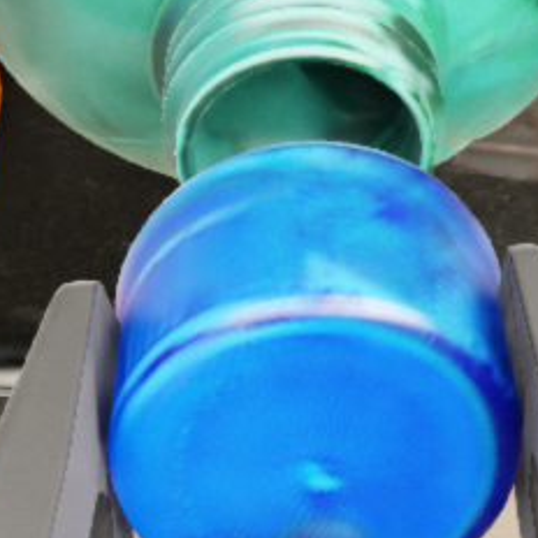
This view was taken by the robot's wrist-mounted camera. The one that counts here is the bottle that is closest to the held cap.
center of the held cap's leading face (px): (310, 298)
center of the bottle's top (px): (306, 161)
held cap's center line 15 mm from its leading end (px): (316, 420)
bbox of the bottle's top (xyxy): [174, 53, 436, 257]
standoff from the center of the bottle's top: 17.3 mm
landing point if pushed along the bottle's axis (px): (303, 175)
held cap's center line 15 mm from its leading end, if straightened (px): (317, 435)
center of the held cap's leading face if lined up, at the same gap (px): (313, 283)

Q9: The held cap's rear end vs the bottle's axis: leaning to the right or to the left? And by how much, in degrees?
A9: 0 degrees

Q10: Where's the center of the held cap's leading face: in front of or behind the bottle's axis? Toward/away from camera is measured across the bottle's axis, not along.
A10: behind

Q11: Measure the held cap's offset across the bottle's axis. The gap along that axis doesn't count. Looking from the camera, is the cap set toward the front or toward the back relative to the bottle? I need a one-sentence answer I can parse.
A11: It is set toward the back.

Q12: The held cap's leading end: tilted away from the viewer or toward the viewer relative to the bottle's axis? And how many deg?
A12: away, 7 degrees

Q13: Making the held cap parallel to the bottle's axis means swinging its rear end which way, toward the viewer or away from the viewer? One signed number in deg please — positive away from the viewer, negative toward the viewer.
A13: 7
